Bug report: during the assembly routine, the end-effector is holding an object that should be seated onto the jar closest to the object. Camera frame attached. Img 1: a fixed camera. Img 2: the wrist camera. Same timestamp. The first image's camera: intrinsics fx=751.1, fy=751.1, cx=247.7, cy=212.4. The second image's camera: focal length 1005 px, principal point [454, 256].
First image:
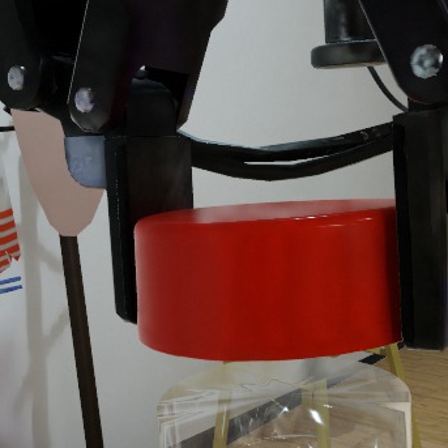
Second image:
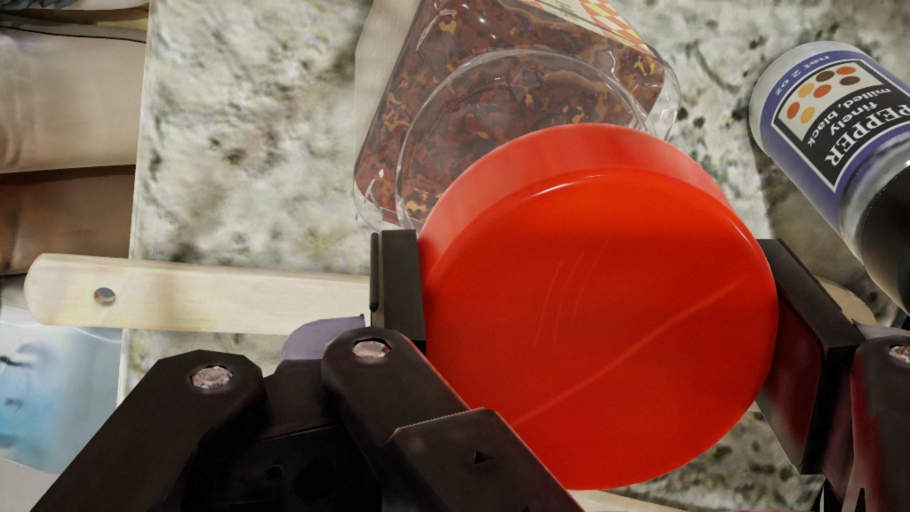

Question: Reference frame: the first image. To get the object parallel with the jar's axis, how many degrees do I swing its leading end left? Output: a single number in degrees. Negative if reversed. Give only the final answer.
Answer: 0
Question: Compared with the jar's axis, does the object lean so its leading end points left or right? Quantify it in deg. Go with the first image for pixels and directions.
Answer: 0°
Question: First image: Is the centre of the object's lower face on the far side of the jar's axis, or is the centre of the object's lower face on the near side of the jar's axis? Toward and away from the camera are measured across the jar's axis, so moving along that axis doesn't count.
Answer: Near side
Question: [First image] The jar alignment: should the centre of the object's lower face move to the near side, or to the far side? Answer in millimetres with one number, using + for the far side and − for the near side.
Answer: +4.2
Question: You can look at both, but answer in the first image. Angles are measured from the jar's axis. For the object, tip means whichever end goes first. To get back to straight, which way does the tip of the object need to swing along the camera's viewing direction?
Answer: Away from the camera
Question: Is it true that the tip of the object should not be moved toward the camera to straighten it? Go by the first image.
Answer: Yes
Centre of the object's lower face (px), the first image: [286, 323]
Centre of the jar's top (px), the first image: [282, 394]
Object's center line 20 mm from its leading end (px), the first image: [279, 219]
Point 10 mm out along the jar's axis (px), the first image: [279, 346]
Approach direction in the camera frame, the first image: [0.07, 0.99, 0.13]
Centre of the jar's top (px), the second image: [541, 224]
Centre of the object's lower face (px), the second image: [575, 281]
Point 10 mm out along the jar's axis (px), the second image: [550, 250]
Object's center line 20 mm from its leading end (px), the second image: [595, 340]
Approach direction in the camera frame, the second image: [-0.07, -0.48, 0.88]
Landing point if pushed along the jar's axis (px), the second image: [559, 238]
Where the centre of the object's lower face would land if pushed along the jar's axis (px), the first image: [291, 402]
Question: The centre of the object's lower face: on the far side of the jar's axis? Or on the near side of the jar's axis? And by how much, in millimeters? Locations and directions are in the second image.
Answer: Far side, 3.9 mm
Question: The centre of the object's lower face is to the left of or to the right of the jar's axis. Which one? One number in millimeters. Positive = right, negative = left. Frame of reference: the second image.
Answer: +2.2
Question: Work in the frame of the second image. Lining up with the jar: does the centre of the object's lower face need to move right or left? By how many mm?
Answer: Left, 2.2 mm
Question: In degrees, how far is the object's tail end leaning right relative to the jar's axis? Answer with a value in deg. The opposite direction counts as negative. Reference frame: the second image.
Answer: 0
